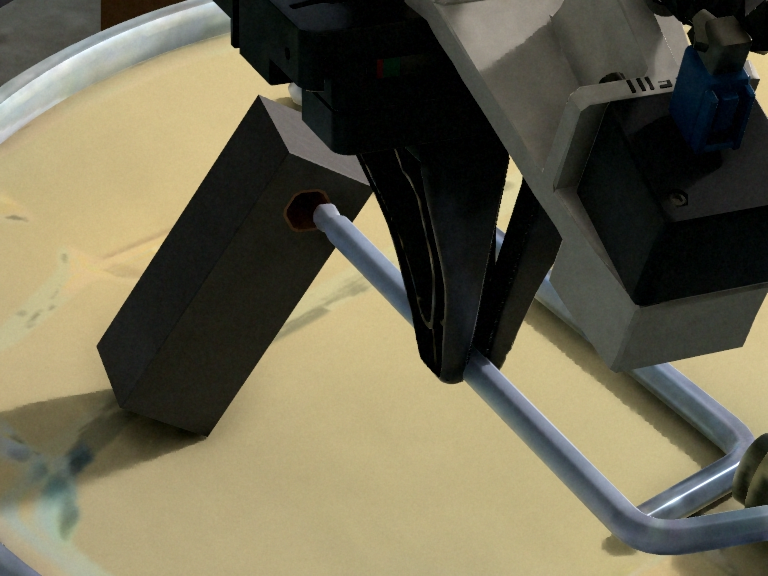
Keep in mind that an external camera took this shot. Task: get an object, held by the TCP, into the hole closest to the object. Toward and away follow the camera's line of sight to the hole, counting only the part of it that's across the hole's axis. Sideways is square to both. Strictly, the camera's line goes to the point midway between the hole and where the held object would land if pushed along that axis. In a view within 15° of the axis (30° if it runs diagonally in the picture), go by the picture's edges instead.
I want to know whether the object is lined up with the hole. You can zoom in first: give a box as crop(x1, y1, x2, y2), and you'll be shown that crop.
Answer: crop(240, 110, 420, 290)
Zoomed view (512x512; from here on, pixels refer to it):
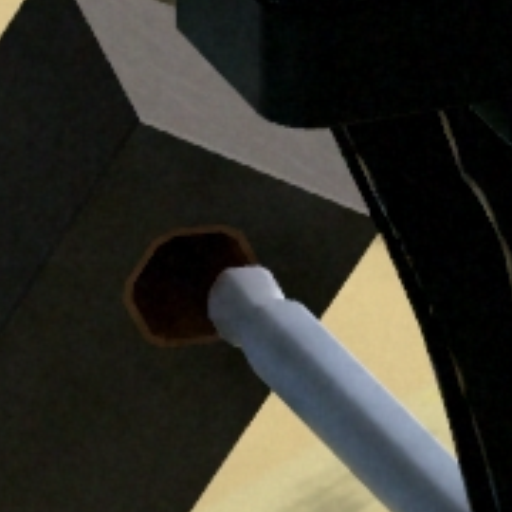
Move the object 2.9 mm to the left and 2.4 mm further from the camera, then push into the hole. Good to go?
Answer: Not yet. Swing the object's tail end 9 degrees to the left and 6 degrees further from the camera, pivoting on its leading end. Then make that move, and guide it straight in.
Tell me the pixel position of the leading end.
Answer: [233, 292]
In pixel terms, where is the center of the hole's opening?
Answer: [193, 286]
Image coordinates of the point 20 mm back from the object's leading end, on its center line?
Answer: [318, 378]
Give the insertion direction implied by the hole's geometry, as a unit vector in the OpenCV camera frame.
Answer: [-0.30, -0.55, 0.77]
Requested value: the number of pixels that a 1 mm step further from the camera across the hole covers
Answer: 8.9
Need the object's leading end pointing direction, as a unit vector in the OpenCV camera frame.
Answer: [-0.39, -0.40, 0.83]
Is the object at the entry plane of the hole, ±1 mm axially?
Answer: no
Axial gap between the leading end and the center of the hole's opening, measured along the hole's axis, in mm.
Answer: 6.8 mm
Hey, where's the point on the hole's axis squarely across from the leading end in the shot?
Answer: [215, 326]
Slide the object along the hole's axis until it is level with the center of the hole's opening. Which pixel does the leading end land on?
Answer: [212, 252]
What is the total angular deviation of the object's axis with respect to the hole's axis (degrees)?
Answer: 11 degrees
